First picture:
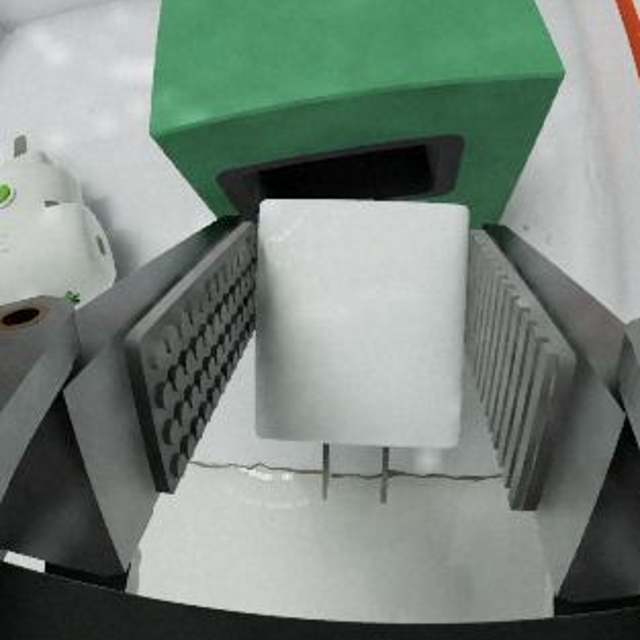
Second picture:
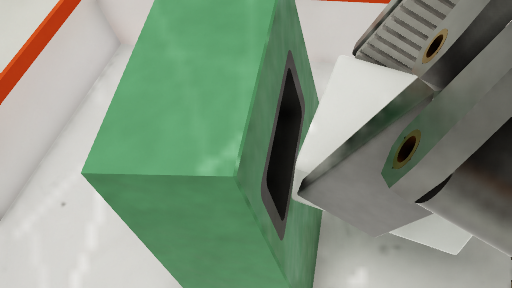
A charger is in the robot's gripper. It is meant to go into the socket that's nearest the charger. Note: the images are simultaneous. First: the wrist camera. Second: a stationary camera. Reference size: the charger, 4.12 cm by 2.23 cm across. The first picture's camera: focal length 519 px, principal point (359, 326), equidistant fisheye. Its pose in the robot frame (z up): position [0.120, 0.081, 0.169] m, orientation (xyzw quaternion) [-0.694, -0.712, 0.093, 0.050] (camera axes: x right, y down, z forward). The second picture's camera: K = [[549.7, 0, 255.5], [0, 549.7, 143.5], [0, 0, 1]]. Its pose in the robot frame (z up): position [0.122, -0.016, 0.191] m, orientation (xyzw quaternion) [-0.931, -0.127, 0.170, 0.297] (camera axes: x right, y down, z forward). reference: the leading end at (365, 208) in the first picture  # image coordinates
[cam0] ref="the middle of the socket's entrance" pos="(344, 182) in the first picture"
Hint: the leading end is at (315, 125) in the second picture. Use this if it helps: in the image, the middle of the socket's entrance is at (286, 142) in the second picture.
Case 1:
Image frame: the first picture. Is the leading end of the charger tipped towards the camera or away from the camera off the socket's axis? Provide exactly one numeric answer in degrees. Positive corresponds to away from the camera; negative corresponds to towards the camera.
-15

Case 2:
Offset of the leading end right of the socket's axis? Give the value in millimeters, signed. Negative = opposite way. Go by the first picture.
+3.7

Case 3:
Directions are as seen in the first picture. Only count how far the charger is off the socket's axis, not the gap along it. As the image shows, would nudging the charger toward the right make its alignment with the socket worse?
Yes

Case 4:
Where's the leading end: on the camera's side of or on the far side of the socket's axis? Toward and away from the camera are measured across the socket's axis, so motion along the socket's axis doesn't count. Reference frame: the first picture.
Camera's side

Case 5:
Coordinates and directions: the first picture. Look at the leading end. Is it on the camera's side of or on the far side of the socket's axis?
Camera's side

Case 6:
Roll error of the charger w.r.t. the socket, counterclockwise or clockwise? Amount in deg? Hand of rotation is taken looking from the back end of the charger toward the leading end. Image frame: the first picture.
0°

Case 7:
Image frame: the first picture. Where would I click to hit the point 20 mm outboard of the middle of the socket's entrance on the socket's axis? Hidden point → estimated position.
(356, 266)

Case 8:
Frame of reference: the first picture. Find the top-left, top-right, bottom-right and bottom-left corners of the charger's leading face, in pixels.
(256, 197), (471, 203), (456, 220), (280, 215)

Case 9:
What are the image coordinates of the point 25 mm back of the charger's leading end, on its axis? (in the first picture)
(361, 328)

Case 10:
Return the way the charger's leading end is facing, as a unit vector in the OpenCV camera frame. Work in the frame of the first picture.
[0.04, -1.00, -0.06]

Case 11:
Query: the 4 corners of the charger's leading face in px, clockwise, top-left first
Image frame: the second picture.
(340, 49), (331, 97), (289, 202), (294, 162)

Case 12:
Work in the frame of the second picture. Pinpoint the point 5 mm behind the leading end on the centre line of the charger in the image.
(331, 130)

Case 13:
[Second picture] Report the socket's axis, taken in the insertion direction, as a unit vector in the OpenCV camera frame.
[-0.95, 0.00, 0.30]

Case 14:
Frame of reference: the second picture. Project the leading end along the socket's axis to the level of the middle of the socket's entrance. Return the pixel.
(285, 125)

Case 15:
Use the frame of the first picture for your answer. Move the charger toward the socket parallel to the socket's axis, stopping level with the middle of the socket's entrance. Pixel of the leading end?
(360, 172)

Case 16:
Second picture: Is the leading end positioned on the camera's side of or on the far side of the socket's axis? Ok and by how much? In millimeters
0.4 mm to the camera's side

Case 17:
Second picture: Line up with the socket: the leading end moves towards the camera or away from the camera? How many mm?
0.4 mm away

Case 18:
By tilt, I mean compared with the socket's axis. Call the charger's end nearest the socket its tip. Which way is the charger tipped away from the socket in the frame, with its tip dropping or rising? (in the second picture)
rising

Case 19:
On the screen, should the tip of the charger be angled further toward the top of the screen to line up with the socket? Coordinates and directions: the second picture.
No
